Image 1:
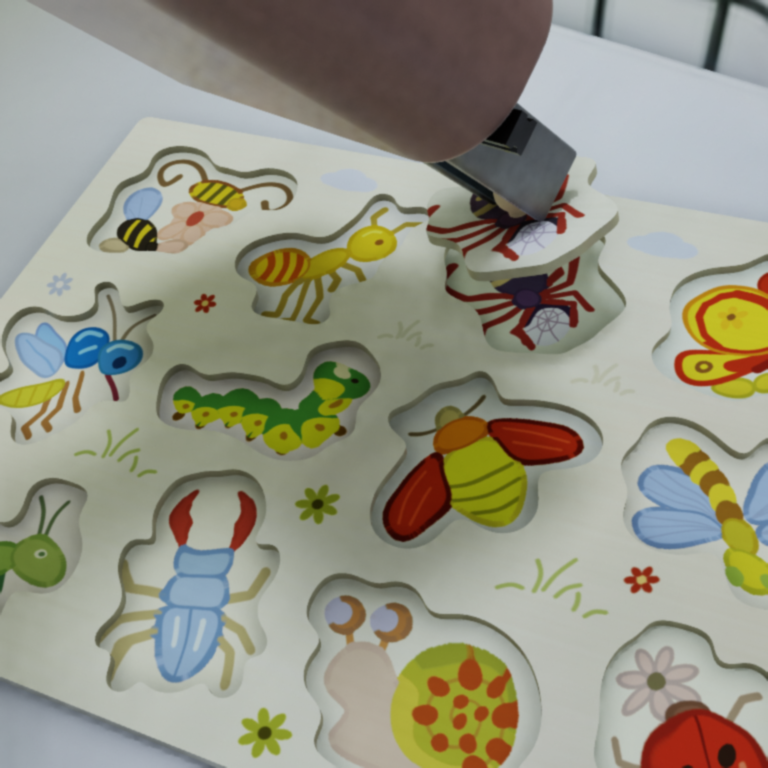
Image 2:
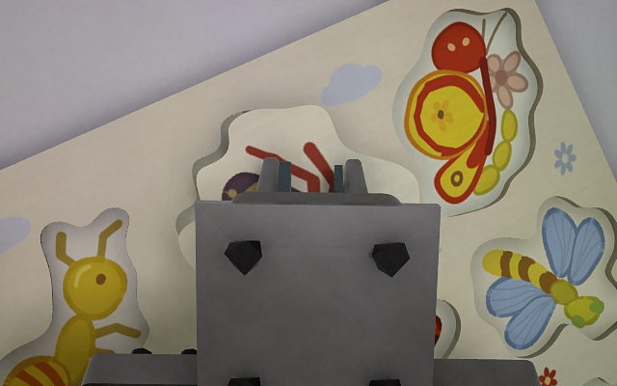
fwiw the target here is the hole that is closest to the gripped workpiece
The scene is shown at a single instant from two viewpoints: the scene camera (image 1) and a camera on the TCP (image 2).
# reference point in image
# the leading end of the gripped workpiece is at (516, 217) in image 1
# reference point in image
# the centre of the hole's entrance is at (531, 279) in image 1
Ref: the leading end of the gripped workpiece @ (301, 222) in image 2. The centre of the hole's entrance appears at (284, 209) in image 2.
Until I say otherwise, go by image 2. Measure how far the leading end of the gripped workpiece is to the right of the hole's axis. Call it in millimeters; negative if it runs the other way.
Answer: -2.5
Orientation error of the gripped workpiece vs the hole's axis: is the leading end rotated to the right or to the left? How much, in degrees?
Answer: right, 16°
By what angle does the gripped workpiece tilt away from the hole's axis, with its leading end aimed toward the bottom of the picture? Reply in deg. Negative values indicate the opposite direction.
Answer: 0
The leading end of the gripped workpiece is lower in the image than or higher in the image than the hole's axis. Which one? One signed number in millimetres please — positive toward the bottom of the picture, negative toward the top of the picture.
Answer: +4.1
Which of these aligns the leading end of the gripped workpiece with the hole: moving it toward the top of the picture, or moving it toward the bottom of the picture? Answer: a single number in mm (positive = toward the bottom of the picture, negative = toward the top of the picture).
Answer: -4.1
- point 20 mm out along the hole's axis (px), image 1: (531, 236)
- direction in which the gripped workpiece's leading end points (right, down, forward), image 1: [0.29, 0.72, 0.63]
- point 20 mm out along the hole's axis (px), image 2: (301, 208)
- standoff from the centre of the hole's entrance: 29.6 mm
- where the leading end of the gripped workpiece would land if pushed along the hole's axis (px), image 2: (276, 222)
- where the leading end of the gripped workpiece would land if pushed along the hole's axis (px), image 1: (517, 281)
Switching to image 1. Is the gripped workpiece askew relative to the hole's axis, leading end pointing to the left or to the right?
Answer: right
